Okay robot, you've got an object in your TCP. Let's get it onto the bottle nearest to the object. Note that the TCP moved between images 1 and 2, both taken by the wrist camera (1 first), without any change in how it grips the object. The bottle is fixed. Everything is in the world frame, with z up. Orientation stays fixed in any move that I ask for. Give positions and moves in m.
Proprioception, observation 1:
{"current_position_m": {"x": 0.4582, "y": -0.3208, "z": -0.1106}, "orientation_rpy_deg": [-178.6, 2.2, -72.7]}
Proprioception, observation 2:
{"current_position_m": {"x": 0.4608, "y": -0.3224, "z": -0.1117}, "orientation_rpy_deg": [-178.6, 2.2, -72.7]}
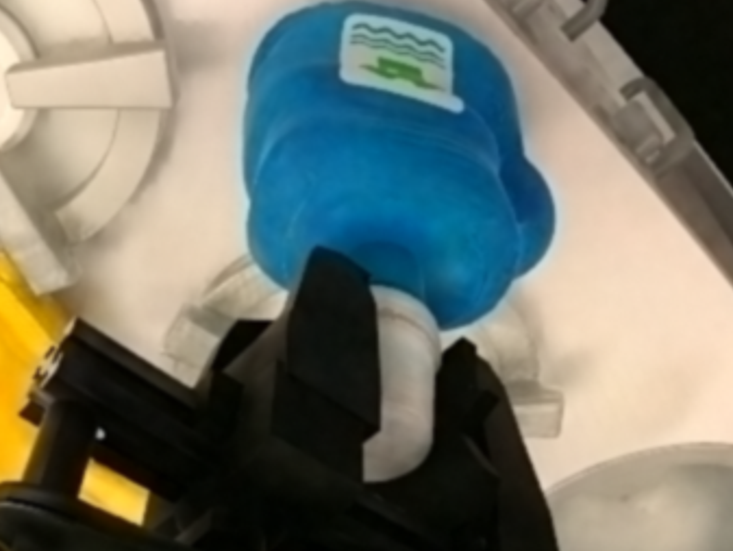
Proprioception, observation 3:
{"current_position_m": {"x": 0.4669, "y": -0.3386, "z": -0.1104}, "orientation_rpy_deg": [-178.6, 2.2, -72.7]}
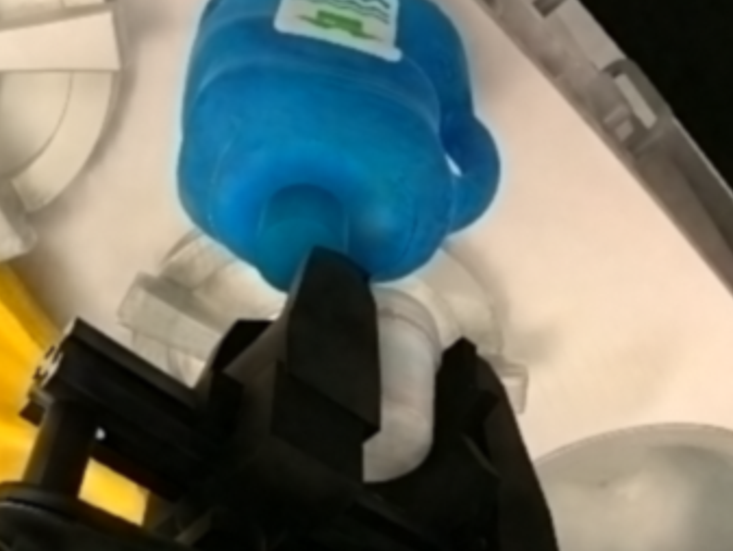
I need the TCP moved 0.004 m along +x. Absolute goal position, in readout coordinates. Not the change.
{"x": 0.4709, "y": -0.3386, "z": -0.1104}
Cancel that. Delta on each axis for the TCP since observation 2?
{"x": 0.0061, "y": -0.0162, "z": 0.0013}
